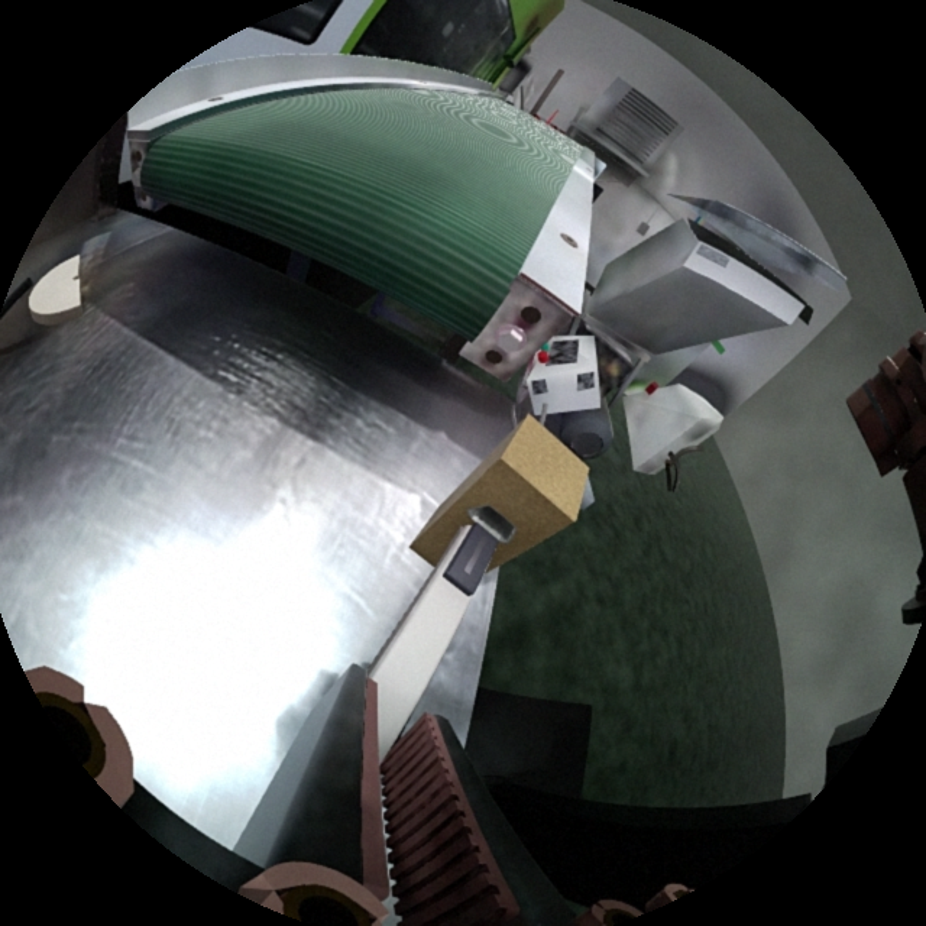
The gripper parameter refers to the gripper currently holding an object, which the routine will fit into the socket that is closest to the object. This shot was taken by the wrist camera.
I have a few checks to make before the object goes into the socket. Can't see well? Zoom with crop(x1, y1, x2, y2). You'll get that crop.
crop(360, 470, 590, 700)
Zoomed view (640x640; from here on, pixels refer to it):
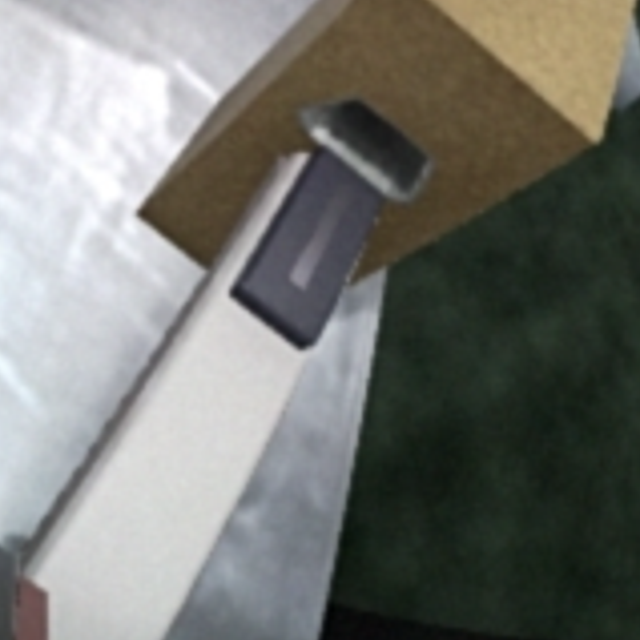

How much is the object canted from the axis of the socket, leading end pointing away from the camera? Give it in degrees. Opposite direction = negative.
7.2

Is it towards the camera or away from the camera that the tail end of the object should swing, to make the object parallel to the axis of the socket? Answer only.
away

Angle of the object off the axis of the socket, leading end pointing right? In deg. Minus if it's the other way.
-1.0

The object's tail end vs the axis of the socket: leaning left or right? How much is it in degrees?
right, 1.0°

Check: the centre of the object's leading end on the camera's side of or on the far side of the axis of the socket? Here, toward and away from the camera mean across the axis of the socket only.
far side
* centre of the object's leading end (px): (337, 181)
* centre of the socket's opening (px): (369, 147)
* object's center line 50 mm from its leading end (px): (173, 473)
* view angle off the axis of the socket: 49.5°
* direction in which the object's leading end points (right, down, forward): [0.37, -0.46, 0.80]
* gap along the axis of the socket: 4.0 mm
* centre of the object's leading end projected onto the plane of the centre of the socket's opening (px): (348, 161)
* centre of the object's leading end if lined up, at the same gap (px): (359, 166)
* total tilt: 7.3°
